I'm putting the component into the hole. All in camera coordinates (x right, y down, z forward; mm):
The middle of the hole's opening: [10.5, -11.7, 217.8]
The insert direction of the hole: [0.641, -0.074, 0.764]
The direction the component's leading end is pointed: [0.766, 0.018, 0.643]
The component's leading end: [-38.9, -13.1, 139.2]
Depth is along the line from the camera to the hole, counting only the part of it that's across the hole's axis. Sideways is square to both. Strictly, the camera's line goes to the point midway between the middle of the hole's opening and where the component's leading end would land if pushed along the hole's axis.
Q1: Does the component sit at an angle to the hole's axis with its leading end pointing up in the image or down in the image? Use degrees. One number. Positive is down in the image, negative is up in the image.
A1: 5

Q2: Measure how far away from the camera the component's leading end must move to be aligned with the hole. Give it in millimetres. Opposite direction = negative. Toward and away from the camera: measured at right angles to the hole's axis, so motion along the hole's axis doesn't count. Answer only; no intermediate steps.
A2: 12.5

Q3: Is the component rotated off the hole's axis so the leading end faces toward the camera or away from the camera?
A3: Toward

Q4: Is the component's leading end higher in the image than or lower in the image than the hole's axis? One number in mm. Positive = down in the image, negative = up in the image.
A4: -8.5
